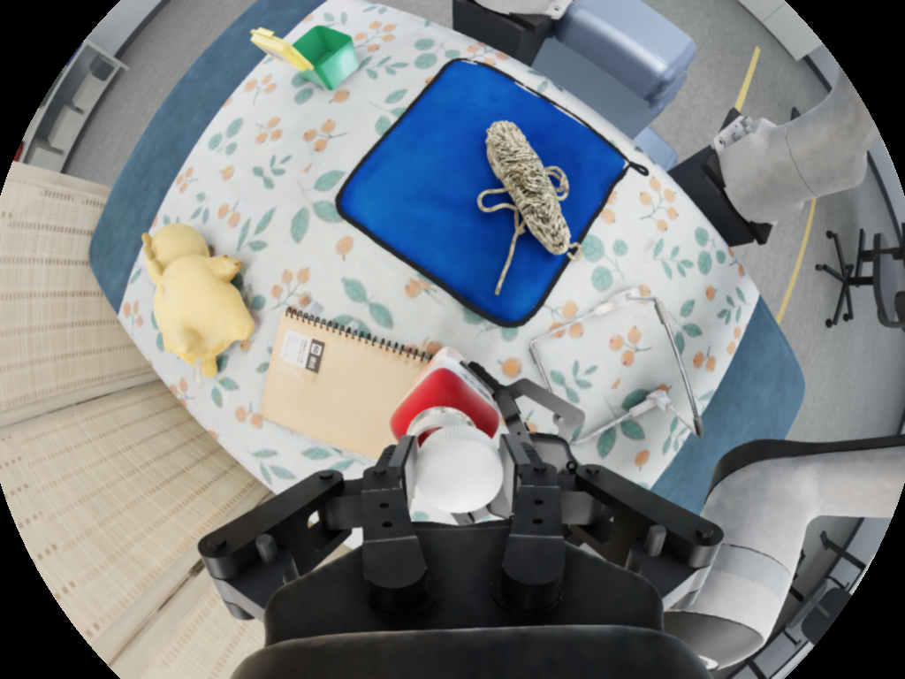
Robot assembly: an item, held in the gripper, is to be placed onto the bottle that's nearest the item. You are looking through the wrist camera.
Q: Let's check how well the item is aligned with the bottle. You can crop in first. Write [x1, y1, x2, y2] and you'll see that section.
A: [370, 350, 570, 550]
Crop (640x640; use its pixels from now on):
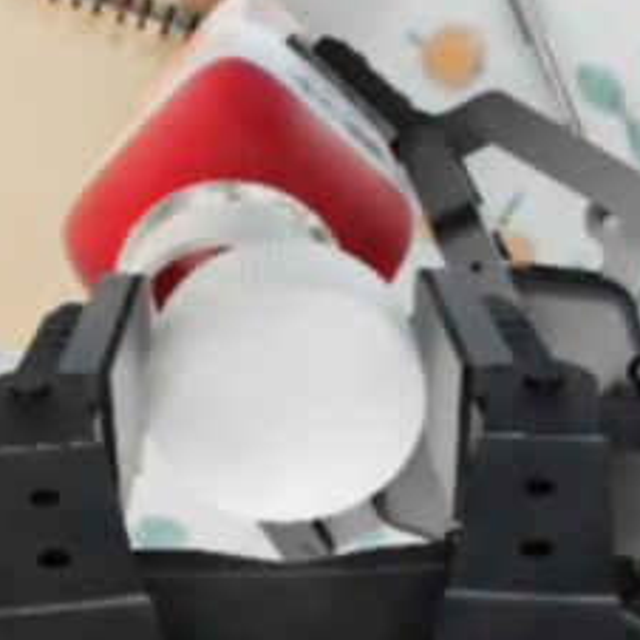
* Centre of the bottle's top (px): [226, 333]
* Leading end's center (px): [282, 360]
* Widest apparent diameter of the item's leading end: 264 px
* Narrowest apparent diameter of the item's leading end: 231 px
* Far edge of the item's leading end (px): [277, 470]
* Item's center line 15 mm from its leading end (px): [284, 405]
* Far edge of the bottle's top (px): [223, 424]
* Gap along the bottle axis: 3.7 mm
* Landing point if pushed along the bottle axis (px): [282, 350]
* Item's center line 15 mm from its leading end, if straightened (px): [284, 406]
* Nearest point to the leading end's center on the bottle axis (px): [225, 343]

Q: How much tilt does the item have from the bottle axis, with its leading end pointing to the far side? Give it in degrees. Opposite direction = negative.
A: 0

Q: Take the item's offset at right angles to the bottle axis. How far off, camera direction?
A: 2.6 mm too far from the camera.

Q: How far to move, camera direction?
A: 2.6 mm toward the camera.

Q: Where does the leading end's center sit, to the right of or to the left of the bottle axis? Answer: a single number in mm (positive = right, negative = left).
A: 9.0

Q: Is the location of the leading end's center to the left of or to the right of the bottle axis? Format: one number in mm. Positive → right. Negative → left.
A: 9.0
